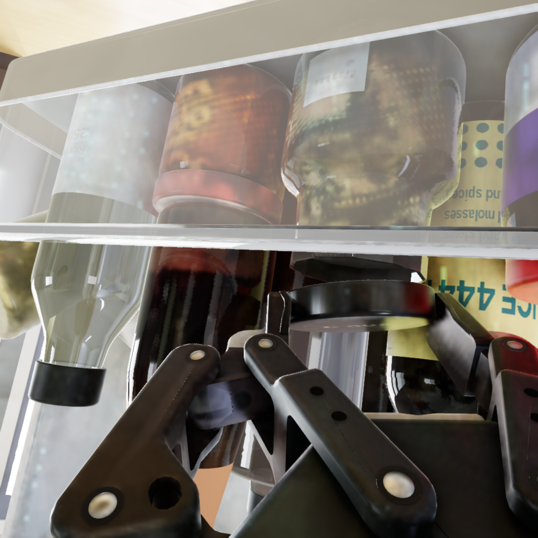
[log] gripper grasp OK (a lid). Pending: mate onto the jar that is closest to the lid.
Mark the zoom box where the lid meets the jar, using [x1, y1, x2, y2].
[200, 160, 480, 440]
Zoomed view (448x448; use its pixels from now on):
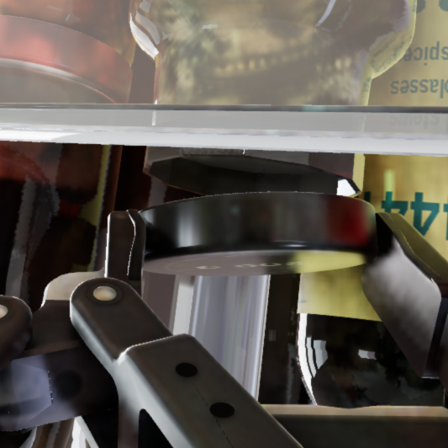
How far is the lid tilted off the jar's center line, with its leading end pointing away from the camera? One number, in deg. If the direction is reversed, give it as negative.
+1
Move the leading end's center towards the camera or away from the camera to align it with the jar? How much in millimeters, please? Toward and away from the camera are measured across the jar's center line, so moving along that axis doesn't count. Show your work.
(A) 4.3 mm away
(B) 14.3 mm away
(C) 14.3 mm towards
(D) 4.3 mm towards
Leading end at (247, 216), jar at (247, 183)
Gap along the axis ≈ 7.4 mm
Pushed straight on, it lands at (251, 187)
Its miss has a component of 3.5 px away from the camera
Scale that way ≈ 0.82 px/mm
Offset = 3.5 / 0.82 = 4.3 mm
Answer: D
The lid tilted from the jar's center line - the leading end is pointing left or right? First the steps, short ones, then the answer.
Leading end at (247, 216)
10 mm back along its center line: (250, 257)
If it were straight, that would be at (243, 256)
The difference has a component of 7.3 px right
At about 4.18 px/mm, that's 7.3 / 4.18 = 1.7 mm
Its tail end leans asin(1.7 / 10) = 10° that way, so its leading end points left
Answer: Left
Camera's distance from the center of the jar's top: 16.9 cm
